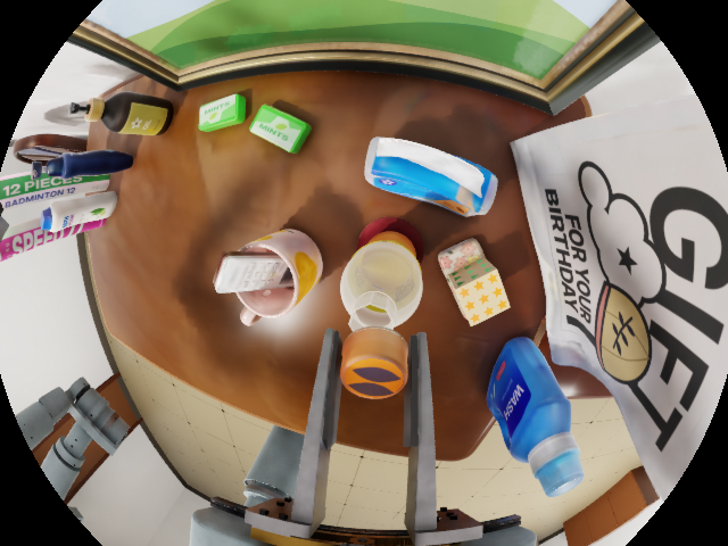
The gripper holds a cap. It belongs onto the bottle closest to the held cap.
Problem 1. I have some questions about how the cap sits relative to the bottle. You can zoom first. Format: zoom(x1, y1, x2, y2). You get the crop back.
zoom(320, 290, 440, 410)
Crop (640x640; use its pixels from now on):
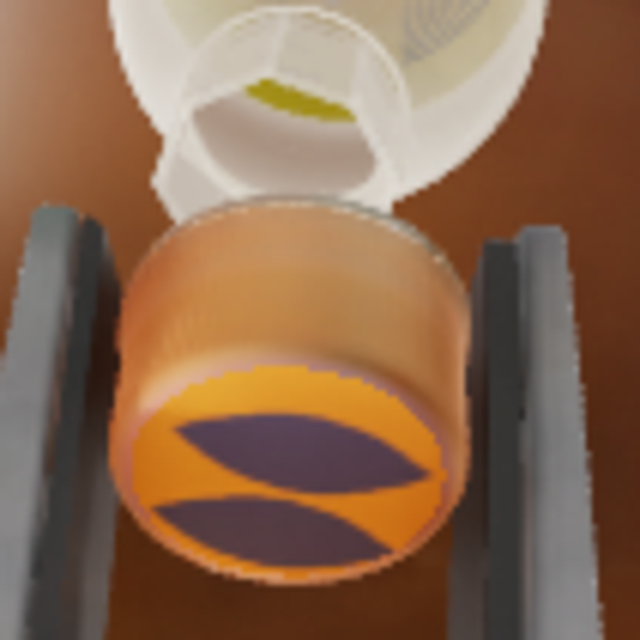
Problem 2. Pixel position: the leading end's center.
(296, 329)
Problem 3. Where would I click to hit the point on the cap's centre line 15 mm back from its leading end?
(289, 440)
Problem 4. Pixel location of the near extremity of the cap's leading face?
(331, 191)
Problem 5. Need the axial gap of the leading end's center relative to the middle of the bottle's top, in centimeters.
2.52 cm
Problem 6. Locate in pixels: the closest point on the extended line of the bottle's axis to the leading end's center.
(241, 308)
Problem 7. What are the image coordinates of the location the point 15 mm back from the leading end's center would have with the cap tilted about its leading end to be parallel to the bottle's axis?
(276, 426)
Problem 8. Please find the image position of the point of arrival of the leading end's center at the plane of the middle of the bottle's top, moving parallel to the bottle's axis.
(321, 200)
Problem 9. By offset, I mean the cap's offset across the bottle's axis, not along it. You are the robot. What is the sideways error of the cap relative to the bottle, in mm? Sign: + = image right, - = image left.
+5.6 mm
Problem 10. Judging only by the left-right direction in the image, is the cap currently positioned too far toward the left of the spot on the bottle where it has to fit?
No
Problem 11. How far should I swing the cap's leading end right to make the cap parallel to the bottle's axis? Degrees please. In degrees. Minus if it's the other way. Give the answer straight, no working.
5.5
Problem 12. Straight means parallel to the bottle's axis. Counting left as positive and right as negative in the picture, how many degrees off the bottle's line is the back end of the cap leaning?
-5.5°
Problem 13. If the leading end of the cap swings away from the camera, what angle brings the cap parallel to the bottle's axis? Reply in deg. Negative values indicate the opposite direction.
5.1
